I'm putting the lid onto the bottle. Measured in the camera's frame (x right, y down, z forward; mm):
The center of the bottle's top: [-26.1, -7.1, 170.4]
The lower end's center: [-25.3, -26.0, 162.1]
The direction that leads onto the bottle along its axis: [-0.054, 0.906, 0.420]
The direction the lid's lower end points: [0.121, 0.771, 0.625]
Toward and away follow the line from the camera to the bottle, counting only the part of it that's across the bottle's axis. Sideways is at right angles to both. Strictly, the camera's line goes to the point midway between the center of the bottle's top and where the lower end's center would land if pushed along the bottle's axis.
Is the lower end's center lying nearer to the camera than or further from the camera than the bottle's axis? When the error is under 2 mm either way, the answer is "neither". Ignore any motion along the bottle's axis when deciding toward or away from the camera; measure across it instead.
neither

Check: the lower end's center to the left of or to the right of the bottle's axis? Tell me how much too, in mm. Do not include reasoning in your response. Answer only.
left, 0.3 mm

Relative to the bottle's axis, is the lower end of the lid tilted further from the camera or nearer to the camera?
further

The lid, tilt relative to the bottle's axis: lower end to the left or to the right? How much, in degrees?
right, 12 deg
